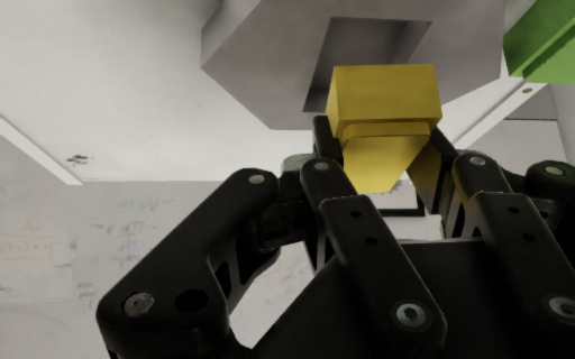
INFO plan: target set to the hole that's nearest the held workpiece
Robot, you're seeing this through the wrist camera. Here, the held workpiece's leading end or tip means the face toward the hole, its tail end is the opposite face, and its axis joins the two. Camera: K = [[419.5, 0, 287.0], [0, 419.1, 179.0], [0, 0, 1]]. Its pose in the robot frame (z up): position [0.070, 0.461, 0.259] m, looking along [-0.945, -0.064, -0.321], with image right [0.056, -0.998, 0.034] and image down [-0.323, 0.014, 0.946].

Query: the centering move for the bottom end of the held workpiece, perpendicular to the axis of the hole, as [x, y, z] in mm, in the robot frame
[-5.9, 0.5, 0.0]

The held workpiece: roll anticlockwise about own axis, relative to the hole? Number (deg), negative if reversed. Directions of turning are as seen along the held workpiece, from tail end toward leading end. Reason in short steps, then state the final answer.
Across its leading end, its midline runs from (324, 114) to (406, 111)
Matched to the hole, that would run from (325, 112) to (404, 113)
So it's rolled about 6° anticlockwise
Final answer: 6

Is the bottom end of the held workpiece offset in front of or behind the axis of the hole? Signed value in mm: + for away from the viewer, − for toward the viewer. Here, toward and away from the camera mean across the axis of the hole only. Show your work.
Leading end at (365, 112), hole at (356, 74)
Gap along the axis ≈ 21.1 mm
Pushed straight in, it lands at (360, 66)
Its miss has a component of 7.3 px toward the viewer
Scale that way ≈ 1.33 px/mm
Offset = 7.3 / 1.33 = 5.5 mm
Final answer: -5.5

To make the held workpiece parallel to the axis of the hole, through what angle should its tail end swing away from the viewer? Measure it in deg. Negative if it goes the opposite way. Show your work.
If it were straight, the held workpiece would be seen about 63° from end-on
It's seen about 62° from end-on
Its tail end leans 63 - 62 = 1° toward the viewer, so its leading end points away from the viewer
Final answer: 1

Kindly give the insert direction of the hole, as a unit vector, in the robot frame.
[0.00, 0.00, -1.00]

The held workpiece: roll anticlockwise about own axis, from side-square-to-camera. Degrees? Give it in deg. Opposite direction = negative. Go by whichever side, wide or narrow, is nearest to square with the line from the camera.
-13

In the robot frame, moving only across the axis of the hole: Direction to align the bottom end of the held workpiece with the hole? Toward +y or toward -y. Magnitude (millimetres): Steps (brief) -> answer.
Move to the right ≈ -2.1 mm, along [0.27, -0.96, 0.00]
Move away from the viewer ≈ 5.5 mm, along [-0.96, -0.27, 0.00]
y: -2.1 × -0.96 + 5.5 × -0.27 = 0.5 mm
Final answer: 0.5 mm +y

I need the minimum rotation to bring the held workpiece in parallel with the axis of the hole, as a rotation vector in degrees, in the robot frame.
[0, -1, 0]

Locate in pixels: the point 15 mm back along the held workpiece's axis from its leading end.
(369, 148)

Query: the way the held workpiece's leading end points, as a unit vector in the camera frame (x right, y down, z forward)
[-0.03, -0.94, 0.33]

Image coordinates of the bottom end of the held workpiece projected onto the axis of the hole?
(360, 119)

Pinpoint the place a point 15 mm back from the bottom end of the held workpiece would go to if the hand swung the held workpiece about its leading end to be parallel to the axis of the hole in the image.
(369, 148)
